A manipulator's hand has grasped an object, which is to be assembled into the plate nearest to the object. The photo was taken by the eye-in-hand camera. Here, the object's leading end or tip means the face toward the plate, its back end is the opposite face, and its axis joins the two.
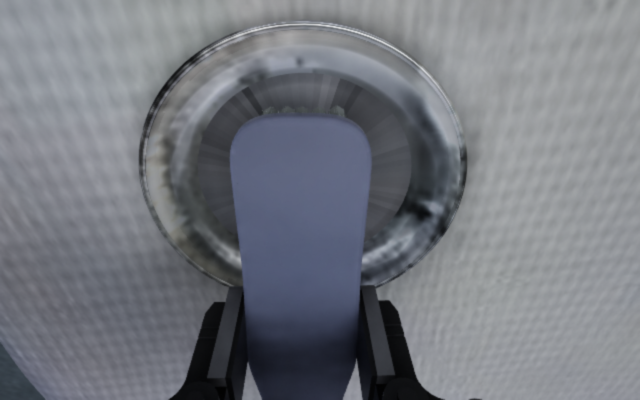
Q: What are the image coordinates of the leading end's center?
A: (303, 222)
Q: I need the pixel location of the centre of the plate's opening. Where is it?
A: (305, 195)
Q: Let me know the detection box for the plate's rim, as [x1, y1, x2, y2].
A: [146, 30, 460, 299]
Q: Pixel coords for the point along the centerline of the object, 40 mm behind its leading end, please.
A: (302, 291)
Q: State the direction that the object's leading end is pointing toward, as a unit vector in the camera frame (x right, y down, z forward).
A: [-0.03, -0.44, 0.90]
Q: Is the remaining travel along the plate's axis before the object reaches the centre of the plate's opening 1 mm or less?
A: no
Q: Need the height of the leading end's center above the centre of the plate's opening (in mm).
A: 18 mm
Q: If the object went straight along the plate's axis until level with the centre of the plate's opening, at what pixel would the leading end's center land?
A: (303, 195)
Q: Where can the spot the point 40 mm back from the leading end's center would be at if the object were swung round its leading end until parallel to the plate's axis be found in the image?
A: (303, 305)
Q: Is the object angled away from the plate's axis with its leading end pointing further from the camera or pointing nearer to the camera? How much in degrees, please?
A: further, 8°
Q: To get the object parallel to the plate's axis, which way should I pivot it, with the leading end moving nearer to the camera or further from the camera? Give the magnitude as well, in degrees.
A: nearer, 8°
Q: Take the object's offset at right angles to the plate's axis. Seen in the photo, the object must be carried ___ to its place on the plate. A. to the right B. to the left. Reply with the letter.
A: A
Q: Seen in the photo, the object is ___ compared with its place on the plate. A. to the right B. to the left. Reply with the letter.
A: B
